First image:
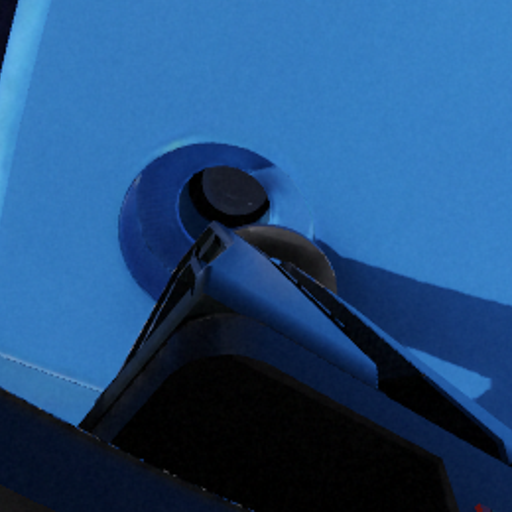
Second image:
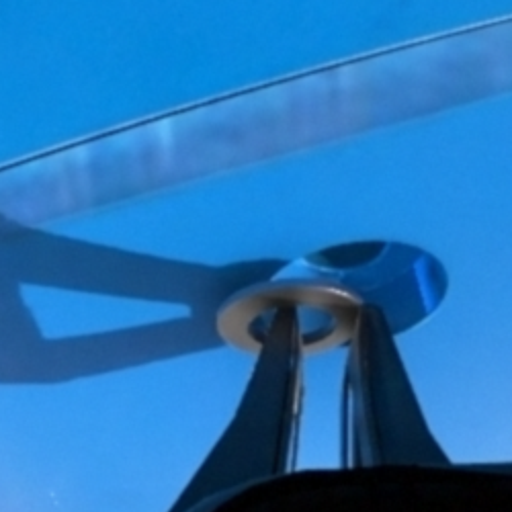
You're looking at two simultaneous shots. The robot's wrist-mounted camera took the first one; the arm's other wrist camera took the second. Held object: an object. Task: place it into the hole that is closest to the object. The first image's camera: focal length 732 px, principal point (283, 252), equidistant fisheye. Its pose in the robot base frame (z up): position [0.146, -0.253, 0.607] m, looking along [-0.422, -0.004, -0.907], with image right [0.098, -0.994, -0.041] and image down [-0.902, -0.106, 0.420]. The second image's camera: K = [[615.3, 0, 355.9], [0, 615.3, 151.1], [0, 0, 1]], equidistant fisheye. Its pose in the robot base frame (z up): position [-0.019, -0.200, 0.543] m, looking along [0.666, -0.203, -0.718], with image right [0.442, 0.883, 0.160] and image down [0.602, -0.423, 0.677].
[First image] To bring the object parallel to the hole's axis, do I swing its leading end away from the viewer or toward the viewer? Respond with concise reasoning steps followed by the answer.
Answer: If it were straight, the object would be seen about 28° from end-on
It's seen about 26° from end-on
Its rear end leans 28 - 26 = 2° toward the viewer, so its leading end points away from the viewer
Answer: toward
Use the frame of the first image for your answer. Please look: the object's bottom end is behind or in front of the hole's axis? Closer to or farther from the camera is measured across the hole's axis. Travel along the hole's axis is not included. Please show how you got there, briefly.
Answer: The first image: leading end at (262, 291), hole at (214, 238)
The second image: leading end at (291, 315), hole at (355, 300)
Let g be the gap along the axis, d the offset away from the first image's camera, and s the offset to the right in the first image
s ≈ 11.8 mm
In the first image it looks 7.4 mm out along the axis: 0.42 g + 0.9 d - 0.09 s = 7.4
In the second image it looks 0.7 mm out along the axis: 0.85 g - 0.52 d + 0.13 s = 0.7
Solving: g = 3.7 mm, d = 7.7 mm
Answer: behind
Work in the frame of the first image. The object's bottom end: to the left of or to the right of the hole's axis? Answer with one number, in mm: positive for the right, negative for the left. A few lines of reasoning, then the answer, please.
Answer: Leading end at (262, 291), hole at (214, 238)
Gap along the axis ≈ 3.7 mm
Pushed straight in, it lands at (263, 283)
Its miss has a component of 57.6 px to the right
Scale that way ≈ 4.88 px/mm
Offset = 57.6 / 4.88 = 11.8 mm
Answer: 11.8
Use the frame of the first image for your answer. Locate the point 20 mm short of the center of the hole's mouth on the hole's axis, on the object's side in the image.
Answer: (200, 283)
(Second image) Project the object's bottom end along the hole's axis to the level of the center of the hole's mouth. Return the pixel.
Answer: (289, 300)
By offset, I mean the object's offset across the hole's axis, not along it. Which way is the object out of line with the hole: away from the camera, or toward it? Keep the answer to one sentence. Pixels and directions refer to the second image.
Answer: It is out of line toward the camera.
